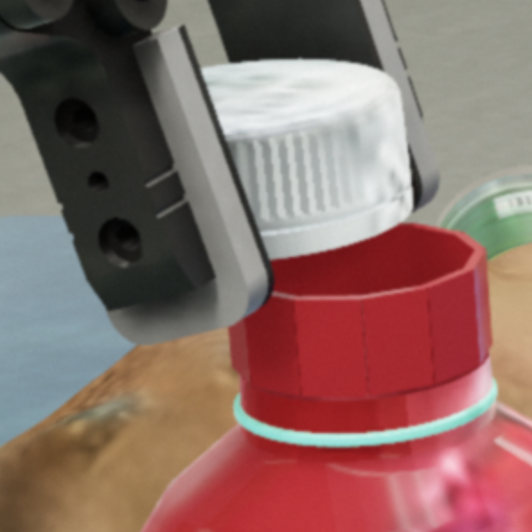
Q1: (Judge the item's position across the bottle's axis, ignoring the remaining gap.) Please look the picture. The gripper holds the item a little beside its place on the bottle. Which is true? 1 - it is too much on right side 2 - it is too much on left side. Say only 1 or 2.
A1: 2

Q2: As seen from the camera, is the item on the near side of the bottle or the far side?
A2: far

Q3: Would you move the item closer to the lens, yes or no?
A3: Yes

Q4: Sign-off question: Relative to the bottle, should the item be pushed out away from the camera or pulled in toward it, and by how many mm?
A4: In toward the camera, 4.1 mm
